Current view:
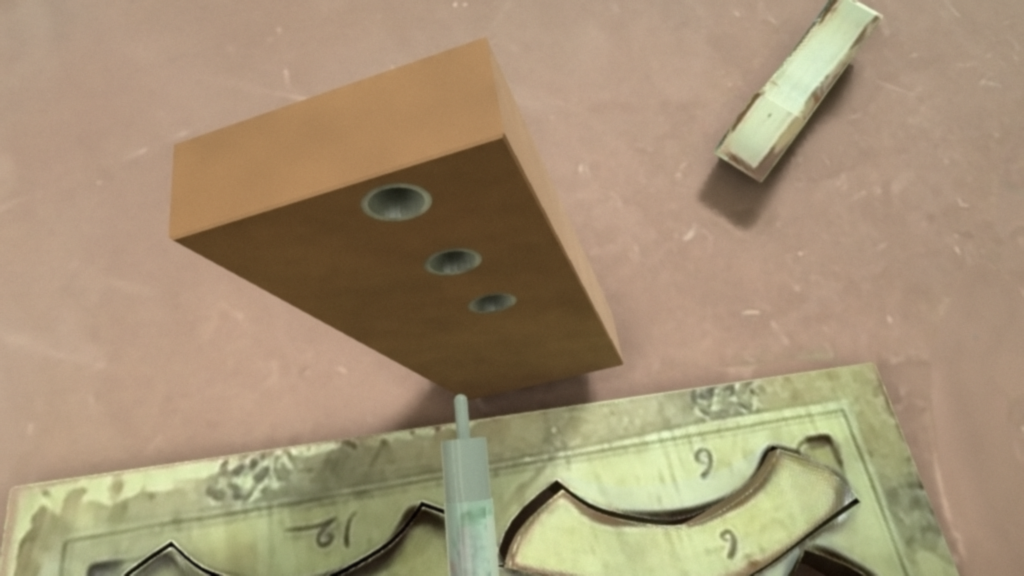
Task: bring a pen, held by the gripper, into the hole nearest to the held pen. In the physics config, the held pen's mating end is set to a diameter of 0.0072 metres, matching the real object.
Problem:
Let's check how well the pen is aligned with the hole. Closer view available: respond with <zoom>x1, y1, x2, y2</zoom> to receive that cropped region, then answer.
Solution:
<zoom>180, 96, 660, 576</zoom>
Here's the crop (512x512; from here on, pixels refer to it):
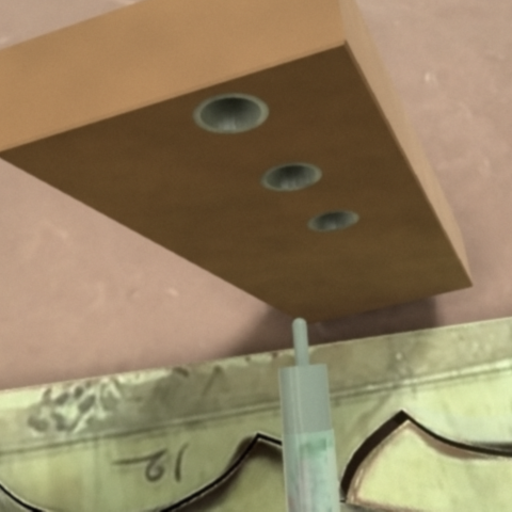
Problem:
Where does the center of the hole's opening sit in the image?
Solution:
(291, 177)
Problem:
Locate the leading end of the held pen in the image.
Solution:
(298, 318)
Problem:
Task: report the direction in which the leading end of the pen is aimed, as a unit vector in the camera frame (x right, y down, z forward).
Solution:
[-0.09, -0.96, 0.25]
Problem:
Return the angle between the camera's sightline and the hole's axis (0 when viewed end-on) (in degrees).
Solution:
64
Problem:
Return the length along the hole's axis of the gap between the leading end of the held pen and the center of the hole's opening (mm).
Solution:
22.7
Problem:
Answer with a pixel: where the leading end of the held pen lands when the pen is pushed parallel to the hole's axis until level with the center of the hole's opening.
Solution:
(281, 184)
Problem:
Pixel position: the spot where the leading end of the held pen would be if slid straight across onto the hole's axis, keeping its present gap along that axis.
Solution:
(309, 312)
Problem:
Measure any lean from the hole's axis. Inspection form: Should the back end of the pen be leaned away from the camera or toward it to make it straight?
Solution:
The back end should be leaned 9° toward the camera.
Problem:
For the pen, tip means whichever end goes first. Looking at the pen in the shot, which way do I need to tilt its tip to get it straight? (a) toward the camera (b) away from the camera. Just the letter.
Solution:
b
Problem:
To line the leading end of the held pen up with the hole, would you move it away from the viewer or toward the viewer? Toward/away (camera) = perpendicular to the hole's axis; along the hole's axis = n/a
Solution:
Toward
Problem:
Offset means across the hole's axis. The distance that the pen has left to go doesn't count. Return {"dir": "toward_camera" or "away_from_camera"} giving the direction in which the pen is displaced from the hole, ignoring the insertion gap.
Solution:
{"dir": "away_from_camera"}
